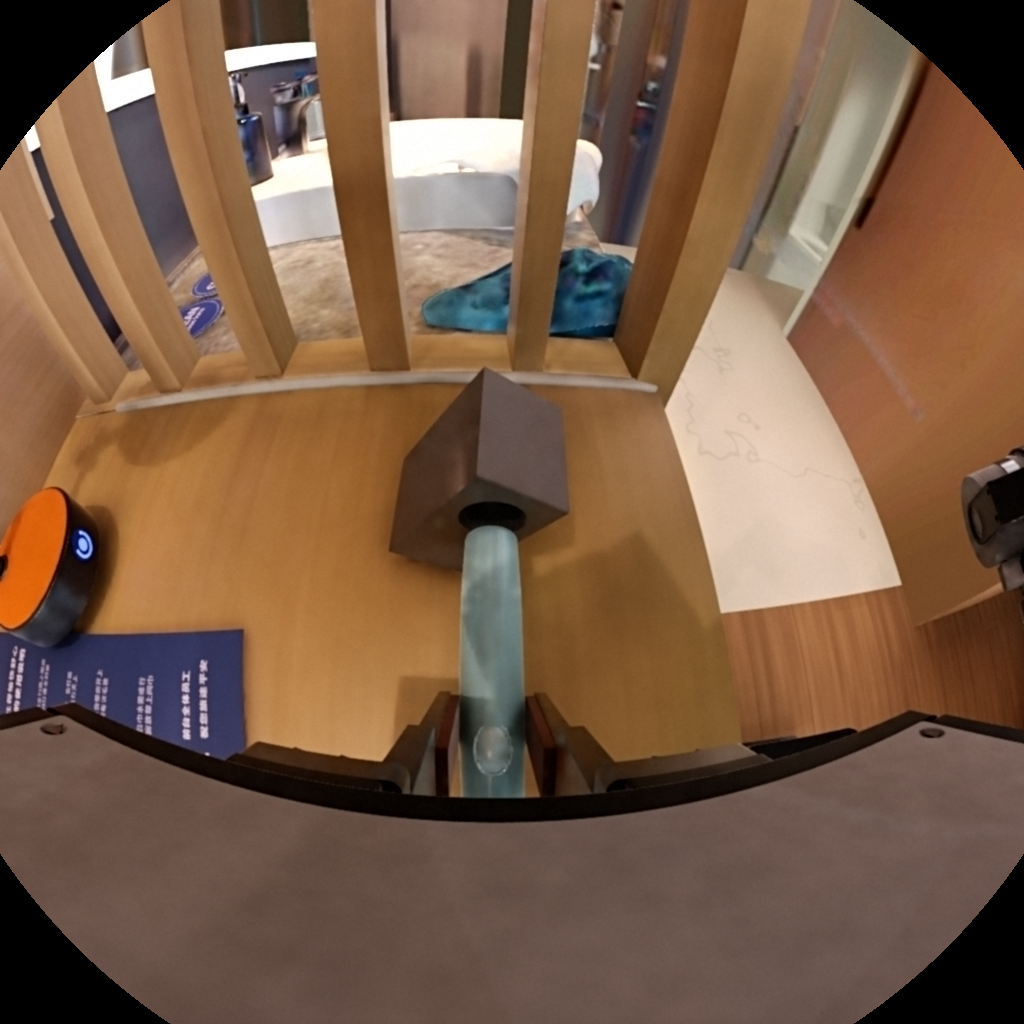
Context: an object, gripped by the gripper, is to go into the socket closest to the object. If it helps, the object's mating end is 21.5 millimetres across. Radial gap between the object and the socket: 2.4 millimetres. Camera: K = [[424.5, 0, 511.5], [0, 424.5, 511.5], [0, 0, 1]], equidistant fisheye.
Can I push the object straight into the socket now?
Not yet. Move the object 3.1 mm towards the camera. Then slide it straight in.
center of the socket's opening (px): [492, 519]
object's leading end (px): [491, 534]
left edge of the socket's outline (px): [457, 518]
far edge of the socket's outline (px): [491, 534]
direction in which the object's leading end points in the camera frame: [-0.02, -0.87, 0.49]
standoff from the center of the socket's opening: 5.0 mm
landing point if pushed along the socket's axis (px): [491, 523]
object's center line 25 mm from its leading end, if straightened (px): [489, 596]
